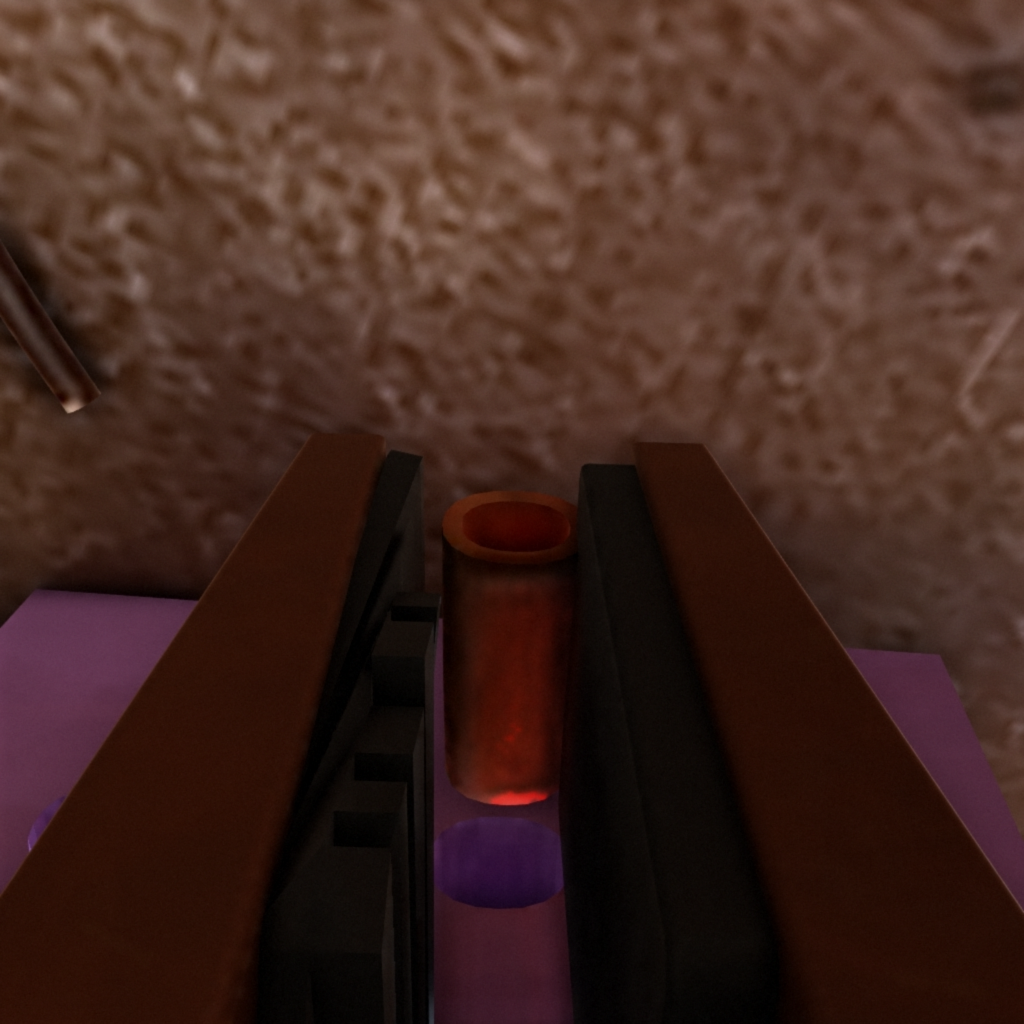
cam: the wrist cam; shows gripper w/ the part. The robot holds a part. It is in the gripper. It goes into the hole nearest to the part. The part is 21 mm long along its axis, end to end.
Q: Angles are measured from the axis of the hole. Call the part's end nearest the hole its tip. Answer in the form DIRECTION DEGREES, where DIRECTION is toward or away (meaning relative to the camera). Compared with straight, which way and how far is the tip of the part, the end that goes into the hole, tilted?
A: away 7.6

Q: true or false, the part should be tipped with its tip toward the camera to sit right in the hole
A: true
